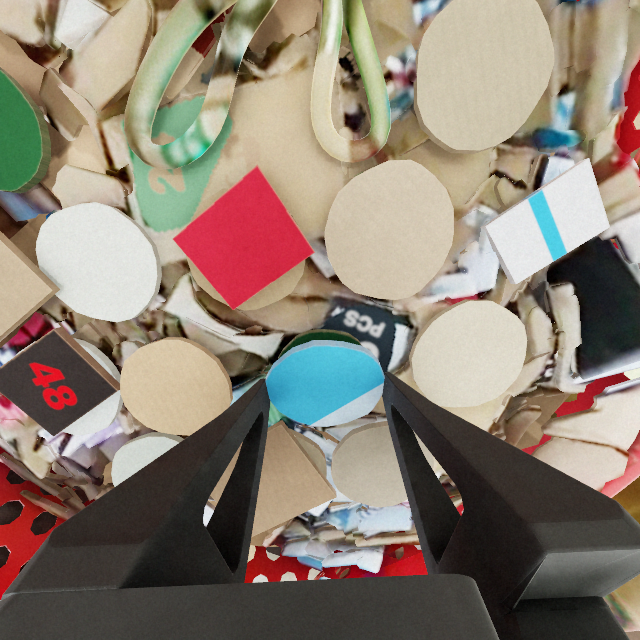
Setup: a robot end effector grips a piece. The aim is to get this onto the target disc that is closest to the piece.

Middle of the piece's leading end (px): [325, 384]
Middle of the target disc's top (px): [324, 377]
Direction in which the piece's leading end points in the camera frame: [-0.03, -0.52, 0.85]
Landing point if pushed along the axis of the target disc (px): [324, 376]
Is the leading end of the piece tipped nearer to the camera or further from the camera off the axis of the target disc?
Nearer
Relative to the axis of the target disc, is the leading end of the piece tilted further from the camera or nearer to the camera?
Nearer
